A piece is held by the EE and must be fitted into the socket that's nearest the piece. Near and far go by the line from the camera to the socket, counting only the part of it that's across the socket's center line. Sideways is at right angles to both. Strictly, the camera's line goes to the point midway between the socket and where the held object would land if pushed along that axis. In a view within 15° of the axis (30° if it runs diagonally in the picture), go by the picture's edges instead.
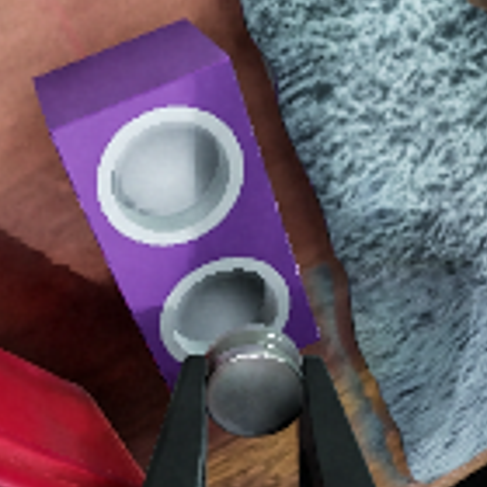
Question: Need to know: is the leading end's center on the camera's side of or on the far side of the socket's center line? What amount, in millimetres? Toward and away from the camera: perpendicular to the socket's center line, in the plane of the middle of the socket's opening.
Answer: far side, 0.3 mm

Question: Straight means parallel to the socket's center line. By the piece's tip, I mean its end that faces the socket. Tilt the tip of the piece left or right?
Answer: Left

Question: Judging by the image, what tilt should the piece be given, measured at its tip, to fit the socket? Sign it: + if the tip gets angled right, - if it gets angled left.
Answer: -13°

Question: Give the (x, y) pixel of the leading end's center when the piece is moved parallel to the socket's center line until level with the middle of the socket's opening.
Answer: x=224, y=318

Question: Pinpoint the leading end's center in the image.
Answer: x=252, y=365

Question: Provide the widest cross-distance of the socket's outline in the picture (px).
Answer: 110 px

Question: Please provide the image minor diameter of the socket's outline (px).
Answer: 85 px

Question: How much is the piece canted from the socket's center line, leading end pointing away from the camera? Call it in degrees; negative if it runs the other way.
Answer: 16

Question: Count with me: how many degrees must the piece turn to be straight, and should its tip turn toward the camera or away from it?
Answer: 16 degrees, toward the camera.

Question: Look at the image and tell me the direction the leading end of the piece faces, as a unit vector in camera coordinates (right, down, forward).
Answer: [-0.06, -0.11, 0.99]

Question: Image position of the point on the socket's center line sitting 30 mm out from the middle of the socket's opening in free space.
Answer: x=286, y=414

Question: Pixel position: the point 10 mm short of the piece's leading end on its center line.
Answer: x=254, y=394

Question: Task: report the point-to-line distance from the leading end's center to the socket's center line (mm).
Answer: 0.6 mm
